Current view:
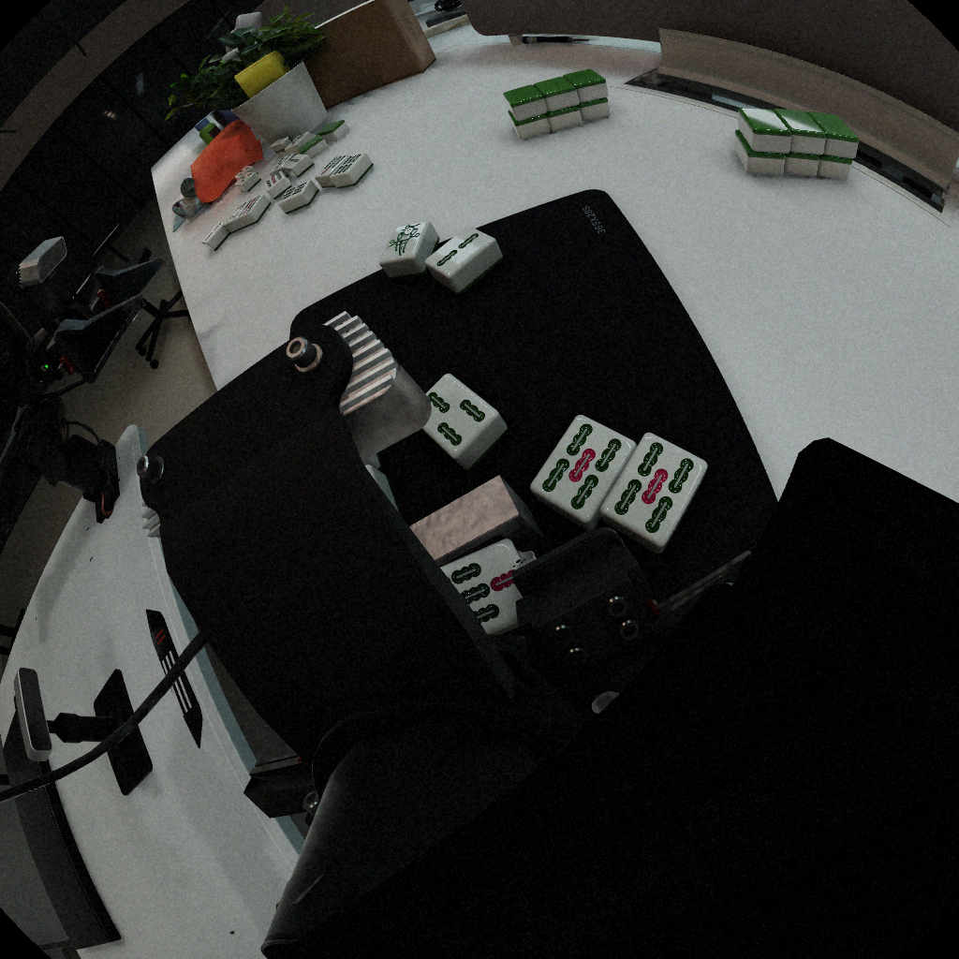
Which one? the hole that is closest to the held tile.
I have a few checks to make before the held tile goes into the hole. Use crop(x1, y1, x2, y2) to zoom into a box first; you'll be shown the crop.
crop(370, 450, 590, 670)
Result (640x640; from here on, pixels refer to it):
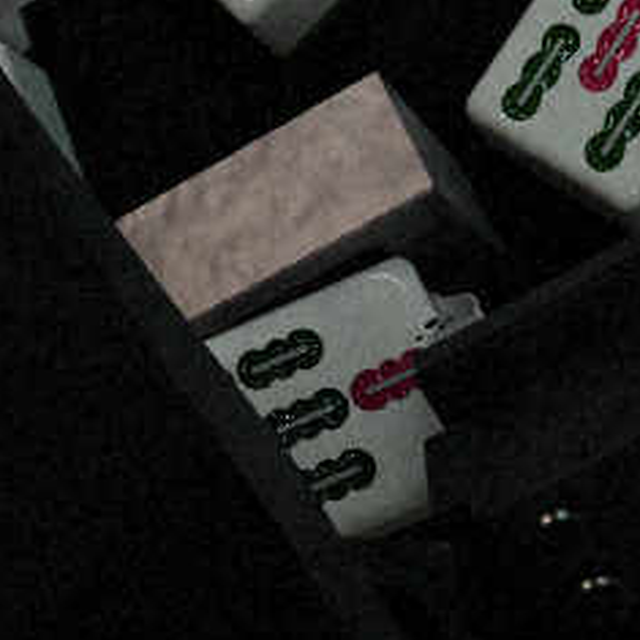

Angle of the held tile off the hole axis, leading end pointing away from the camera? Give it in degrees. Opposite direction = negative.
-1

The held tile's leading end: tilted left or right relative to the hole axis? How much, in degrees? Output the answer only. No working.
0°

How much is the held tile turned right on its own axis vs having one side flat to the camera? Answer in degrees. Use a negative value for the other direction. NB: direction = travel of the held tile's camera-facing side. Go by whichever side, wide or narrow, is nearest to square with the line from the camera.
-4

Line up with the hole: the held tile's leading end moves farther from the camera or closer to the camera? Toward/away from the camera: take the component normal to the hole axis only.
farther

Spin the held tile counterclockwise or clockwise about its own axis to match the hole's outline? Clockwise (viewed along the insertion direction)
counterclockwise

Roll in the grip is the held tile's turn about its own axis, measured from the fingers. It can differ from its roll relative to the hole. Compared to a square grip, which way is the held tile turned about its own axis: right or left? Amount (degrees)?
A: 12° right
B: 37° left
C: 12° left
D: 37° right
A
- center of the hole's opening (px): (268,331)
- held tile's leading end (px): (272,330)
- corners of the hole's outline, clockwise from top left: (107,387), (376,243), (421,275), (177,405)
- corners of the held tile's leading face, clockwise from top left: (116,373), (403,247), (413,289), (155,403)
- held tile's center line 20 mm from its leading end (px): (325,455)
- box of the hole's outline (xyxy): [107, 243, 421, 405]
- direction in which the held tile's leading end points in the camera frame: [-0.38, -0.81, 0.44]
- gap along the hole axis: 1.9 mm
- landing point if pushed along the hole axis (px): (267,319)
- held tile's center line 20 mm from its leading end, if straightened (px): (325,454)
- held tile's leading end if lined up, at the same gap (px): (273,342)
